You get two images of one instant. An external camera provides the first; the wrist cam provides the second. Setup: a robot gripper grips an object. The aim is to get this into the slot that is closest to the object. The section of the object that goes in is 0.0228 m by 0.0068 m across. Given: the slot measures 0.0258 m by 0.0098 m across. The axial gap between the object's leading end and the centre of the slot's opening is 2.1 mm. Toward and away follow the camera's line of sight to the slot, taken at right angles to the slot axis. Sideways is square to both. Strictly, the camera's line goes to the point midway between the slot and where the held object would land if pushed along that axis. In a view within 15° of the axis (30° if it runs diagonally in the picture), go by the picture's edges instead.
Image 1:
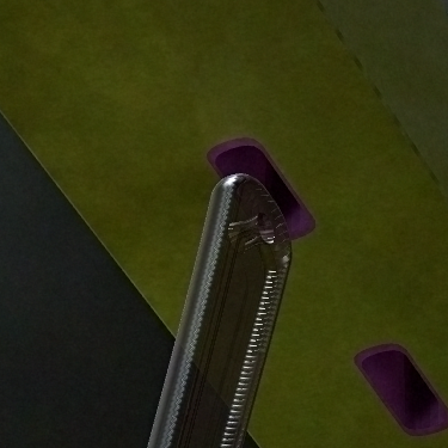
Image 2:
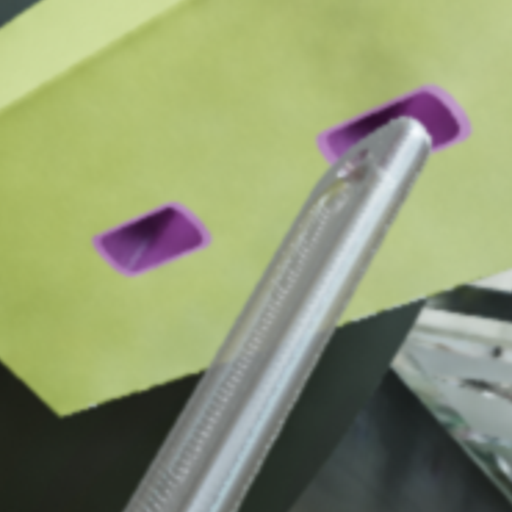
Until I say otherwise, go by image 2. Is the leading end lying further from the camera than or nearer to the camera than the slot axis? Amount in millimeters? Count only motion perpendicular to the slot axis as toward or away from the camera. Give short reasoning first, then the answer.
Image 2: leading end at (388, 142), slot at (391, 135)
Image 1: leading end at (259, 197), slot at (261, 190)
Let g be the gap along the axis, d the offset away from image 2's camera, and s the offset to the right in image 2
s ≈ 0.0 mm
In image 2 it looks 1.1 mm out along the axis: 0.73 g + 0.69 d = 1.1
In image 1 it looks -0.5 mm across the axis (right is positive): 0.82 d + 0.58 s = -0.5
Solving: g = 2.1 mm, d = -0.6 mm
Answer: nearer, 0.6 mm
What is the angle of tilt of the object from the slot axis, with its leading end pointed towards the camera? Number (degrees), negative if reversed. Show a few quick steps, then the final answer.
If it were straight, the object would be seen about 47° from end-on
It's seen about 37° from end-on
Its rear end leans 47 - 37 = 10° nearer to the camera, so its leading end points further from the camera
Answer: -10
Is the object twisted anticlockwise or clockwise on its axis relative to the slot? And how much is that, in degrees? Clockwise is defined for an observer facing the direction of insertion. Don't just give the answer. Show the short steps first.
Across its leading end, its midline runs from (375, 127) to (400, 156)
Matched to the slot, that would run from (377, 126) to (399, 157)
So it's rolled about 4° anticlockwise
Answer: anticlockwise, 4 degrees
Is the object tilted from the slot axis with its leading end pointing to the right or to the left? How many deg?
0 degrees
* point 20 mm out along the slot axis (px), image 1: (259, 266)
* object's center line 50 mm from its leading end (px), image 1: (213, 371)
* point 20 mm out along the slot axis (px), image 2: (343, 218)
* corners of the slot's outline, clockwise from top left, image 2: (319, 137), (431, 86), (468, 133), (355, 180)
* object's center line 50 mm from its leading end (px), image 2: (279, 329)
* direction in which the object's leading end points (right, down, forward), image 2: [0.33, -0.69, 0.64]
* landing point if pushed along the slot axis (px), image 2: (393, 133)
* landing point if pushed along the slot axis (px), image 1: (259, 189)
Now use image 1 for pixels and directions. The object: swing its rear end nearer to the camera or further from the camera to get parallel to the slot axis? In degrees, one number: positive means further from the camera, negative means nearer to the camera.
6
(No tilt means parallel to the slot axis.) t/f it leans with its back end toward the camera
true
